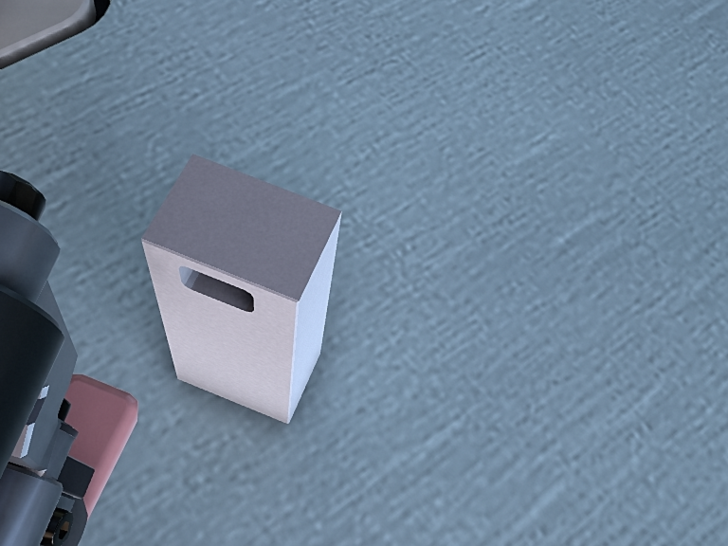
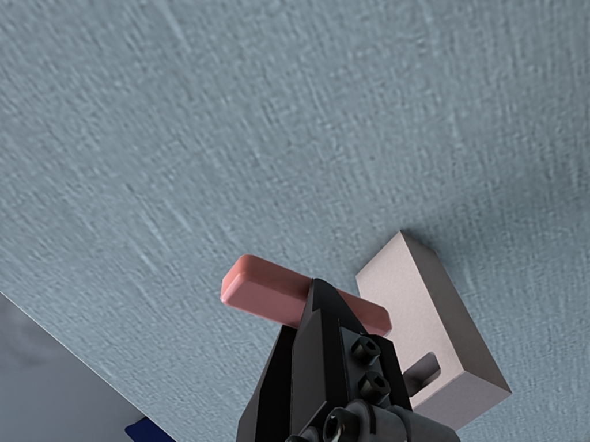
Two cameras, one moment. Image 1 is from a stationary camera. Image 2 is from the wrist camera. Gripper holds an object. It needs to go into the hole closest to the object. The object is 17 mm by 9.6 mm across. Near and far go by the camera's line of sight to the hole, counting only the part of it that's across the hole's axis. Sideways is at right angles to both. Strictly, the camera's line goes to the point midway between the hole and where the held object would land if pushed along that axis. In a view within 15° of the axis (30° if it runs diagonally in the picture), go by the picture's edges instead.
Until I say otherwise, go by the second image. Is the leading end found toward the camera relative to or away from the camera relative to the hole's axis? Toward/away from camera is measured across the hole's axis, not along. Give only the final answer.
toward
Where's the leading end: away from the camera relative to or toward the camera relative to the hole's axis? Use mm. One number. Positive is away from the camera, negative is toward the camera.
-7.6
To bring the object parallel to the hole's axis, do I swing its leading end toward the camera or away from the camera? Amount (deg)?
toward, 1.3°
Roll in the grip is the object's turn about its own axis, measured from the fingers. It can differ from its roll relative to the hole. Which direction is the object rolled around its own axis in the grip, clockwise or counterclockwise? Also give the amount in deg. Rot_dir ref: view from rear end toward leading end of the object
clockwise, 14.4°
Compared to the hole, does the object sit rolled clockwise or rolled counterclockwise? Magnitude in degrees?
clockwise, 7.3°
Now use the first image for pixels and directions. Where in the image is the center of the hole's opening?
(216, 289)
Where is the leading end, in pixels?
(107, 388)
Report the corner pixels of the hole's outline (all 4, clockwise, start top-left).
(177, 263), (253, 293), (254, 314), (182, 285)
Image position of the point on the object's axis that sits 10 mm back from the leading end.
(84, 430)
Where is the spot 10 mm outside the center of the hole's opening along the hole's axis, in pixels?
(197, 325)
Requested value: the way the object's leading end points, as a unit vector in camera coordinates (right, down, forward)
[0.30, -0.79, 0.53]
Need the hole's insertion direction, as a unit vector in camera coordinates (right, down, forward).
[0.36, -0.81, 0.47]
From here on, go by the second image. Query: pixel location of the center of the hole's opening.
(420, 374)
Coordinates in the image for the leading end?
(378, 331)
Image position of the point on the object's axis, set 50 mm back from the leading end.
(251, 284)
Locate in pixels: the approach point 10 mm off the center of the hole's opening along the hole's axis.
(401, 365)
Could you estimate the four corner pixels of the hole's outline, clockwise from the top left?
(400, 375), (432, 349), (442, 373), (407, 400)
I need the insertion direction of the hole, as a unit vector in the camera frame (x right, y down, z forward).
[0.82, 0.46, 0.34]
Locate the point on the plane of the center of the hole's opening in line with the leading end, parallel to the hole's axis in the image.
(441, 362)
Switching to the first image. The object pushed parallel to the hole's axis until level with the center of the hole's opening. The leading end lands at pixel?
(174, 270)
